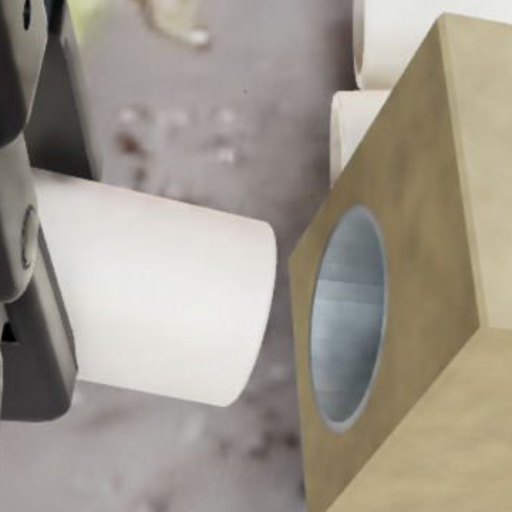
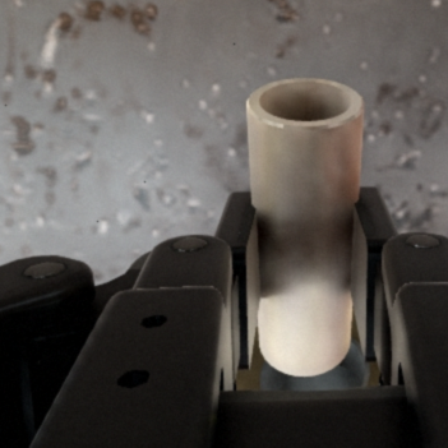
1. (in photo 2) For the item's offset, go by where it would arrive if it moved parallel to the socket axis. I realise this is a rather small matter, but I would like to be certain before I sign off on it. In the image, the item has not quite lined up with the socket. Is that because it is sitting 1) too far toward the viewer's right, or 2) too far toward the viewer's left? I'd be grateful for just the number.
2
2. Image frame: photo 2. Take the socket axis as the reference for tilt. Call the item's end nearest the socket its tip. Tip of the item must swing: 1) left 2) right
2
